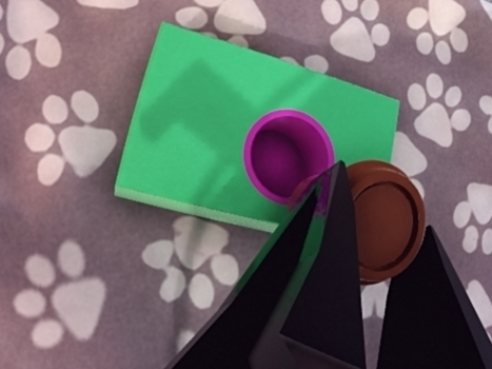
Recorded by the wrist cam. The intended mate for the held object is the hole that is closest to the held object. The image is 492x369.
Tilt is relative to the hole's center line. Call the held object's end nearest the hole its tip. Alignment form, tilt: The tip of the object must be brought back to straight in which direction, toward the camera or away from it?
The tip must be brought back 2° away from the camera.

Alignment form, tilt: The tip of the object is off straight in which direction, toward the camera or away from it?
The tip is off straight by 2° toward the camera.

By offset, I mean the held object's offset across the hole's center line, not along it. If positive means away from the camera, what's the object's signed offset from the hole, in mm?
+1.0 mm

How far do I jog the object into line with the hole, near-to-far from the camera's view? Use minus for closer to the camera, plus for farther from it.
-1.0 mm

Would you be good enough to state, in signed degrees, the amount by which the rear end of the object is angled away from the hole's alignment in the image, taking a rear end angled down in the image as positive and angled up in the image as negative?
+13°

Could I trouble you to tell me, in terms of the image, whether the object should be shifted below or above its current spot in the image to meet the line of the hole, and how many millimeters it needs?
Above, 16.8 mm
